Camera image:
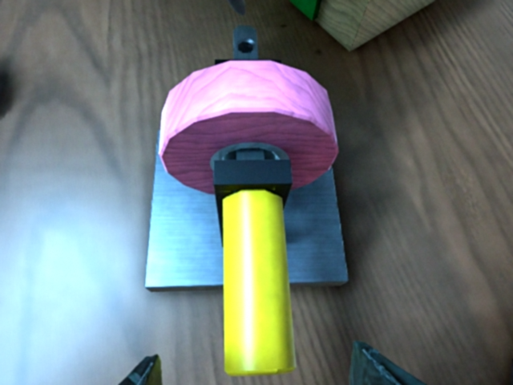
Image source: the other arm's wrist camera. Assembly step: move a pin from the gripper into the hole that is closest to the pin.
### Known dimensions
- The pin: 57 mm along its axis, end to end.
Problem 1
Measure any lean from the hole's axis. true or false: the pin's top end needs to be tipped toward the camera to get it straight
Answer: false
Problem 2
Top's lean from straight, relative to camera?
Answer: 24° toward the camera.
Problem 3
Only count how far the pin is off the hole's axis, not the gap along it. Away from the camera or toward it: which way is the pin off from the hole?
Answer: away
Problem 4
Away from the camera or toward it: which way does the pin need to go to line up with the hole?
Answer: toward
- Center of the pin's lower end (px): (243, 12)
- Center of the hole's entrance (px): (245, 45)
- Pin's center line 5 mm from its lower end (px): (239, 6)
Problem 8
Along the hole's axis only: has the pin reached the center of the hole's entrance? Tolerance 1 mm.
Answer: No
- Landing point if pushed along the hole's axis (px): (242, 39)
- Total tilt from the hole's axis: 29°
